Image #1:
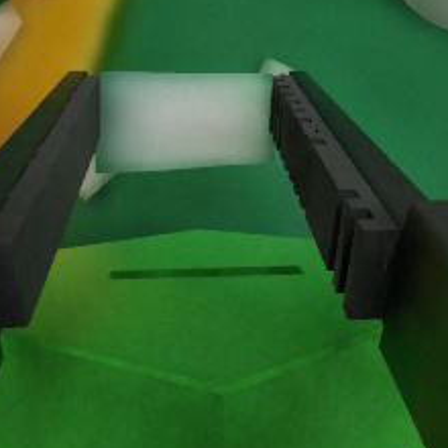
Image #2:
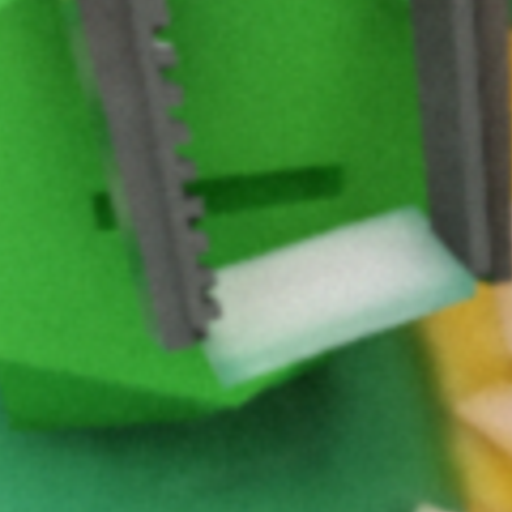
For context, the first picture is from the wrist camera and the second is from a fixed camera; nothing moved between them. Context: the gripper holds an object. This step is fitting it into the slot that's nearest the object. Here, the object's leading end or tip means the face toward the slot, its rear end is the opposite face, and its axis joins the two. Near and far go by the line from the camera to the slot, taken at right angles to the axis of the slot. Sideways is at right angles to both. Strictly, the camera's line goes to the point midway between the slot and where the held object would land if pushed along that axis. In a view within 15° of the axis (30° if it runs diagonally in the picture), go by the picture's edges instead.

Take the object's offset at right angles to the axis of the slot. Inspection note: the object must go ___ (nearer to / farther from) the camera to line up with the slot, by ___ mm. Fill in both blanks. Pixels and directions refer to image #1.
Farther from, 2.0 mm

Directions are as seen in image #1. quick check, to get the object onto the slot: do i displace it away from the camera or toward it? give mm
away from the camera, 2.0 mm

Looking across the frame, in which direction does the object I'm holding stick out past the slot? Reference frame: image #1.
To the left.

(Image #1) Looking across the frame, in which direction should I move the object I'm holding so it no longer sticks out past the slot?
To the right.

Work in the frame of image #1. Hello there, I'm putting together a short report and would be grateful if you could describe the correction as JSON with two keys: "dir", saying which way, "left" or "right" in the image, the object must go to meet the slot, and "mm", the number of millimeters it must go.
{"dir": "right", "mm": 3.7}
